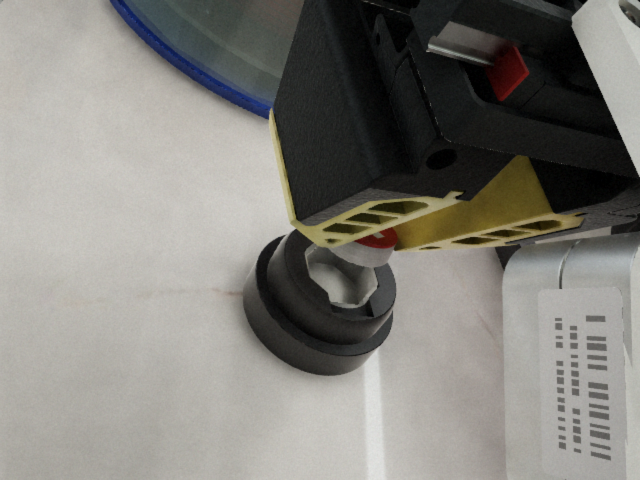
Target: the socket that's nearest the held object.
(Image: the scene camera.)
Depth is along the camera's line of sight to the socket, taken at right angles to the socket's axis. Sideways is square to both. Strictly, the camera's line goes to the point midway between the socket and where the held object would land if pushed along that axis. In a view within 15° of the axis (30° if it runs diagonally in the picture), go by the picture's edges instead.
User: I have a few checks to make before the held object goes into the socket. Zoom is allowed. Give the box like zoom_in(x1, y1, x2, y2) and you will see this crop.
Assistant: zoom_in(260, 180, 450, 370)
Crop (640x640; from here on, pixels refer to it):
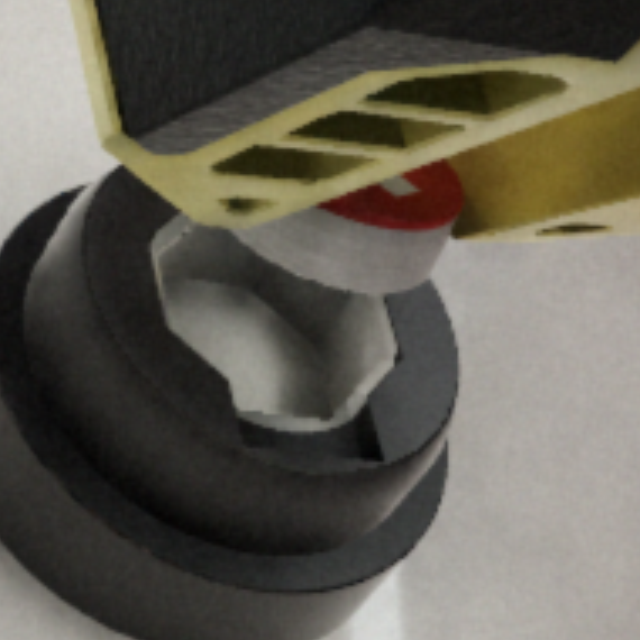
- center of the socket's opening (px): (280, 313)
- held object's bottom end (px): (320, 225)
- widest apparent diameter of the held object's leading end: 241 px
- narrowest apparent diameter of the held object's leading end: 108 px
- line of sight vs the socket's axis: 48°
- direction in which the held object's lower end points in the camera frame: [-0.33, 0.83, 0.46]
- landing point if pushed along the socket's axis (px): (246, 328)

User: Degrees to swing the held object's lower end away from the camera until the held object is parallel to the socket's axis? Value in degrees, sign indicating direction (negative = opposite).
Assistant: 12

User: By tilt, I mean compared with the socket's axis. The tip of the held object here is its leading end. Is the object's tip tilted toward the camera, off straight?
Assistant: Yes.

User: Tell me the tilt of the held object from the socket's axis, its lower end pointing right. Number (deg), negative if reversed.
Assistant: 11

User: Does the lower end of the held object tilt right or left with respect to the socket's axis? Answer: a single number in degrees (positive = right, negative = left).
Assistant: 11

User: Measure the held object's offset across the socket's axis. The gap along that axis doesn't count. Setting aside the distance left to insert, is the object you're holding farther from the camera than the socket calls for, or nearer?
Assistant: Nearer
